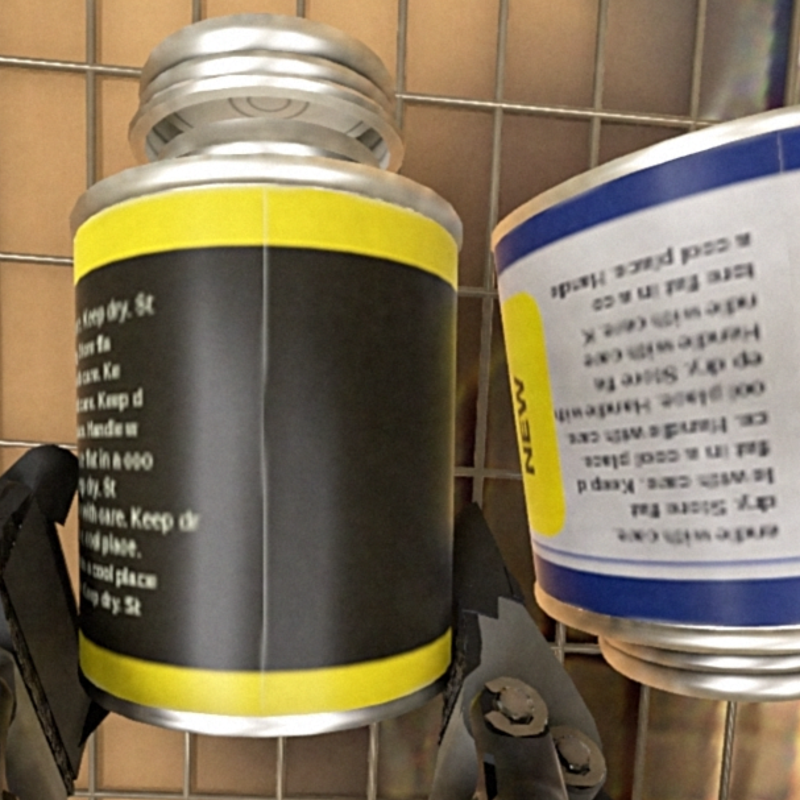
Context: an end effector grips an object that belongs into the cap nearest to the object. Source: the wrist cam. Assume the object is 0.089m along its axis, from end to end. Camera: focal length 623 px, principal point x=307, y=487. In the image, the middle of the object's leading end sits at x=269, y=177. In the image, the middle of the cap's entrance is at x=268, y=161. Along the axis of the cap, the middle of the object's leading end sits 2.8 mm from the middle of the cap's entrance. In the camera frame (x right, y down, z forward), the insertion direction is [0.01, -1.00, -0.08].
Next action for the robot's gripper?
It's lined up and straight, so guide it straight in.
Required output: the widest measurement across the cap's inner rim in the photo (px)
246 px
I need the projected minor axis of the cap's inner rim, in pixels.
110 px
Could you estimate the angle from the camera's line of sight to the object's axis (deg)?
67°
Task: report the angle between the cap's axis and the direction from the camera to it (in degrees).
67°
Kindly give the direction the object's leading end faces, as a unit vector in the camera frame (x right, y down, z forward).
[0.00, -1.00, -0.05]
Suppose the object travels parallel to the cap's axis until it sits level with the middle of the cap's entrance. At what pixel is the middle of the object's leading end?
x=269, y=161
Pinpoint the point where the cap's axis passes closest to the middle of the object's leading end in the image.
x=268, y=177
